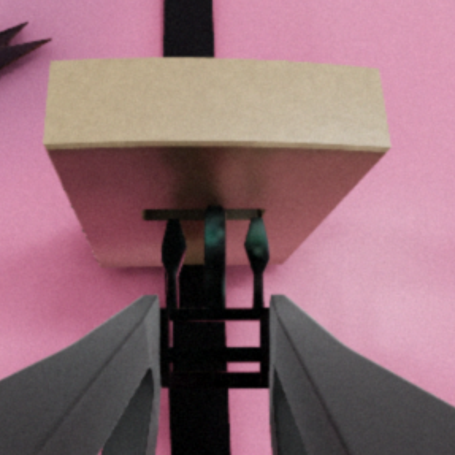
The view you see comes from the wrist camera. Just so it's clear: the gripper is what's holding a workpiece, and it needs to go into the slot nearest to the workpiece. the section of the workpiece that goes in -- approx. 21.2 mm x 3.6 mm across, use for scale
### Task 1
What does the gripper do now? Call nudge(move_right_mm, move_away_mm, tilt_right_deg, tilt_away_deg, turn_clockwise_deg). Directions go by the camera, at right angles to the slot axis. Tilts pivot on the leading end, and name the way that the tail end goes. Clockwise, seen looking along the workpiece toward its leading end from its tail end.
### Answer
nudge(-2.5, 5.2, 2, -3, 9)
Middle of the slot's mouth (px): (203, 214)
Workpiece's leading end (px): (215, 207)
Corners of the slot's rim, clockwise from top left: (141, 209), (266, 208), (260, 219), (142, 221)
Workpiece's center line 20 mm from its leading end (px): (215, 307)
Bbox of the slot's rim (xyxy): [141, 208, 266, 221]
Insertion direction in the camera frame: [-0.04, -0.99, 0.14]
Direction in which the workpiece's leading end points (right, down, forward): [0.00, -1.00, 0.08]
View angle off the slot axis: 72°
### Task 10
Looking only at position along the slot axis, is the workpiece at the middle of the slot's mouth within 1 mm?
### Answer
Yes
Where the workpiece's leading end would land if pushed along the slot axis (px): (215, 206)
